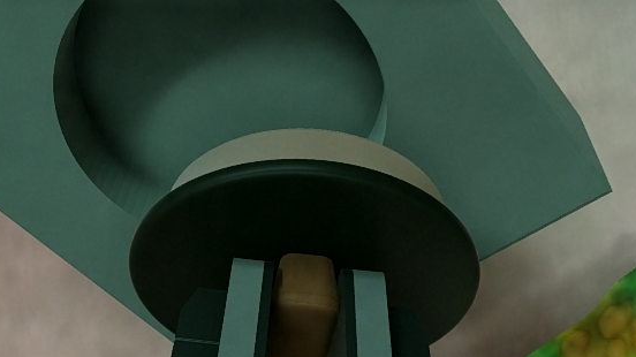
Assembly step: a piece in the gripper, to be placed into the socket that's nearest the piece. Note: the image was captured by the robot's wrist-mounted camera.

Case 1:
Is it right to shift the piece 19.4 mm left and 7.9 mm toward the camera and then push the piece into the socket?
Not yet. Swing the piece's back end 2 degrees left and 12 degrees toward the camera, pivoting on its leading end. Then make that move, and guide it straight in.
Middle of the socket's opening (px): (219, 117)
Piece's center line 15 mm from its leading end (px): (301, 295)
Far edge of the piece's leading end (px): (285, 303)
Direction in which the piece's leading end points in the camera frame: [0.06, -0.79, 0.61]
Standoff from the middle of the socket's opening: 20.2 mm
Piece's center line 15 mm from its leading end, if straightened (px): (301, 283)
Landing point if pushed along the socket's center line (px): (309, 166)
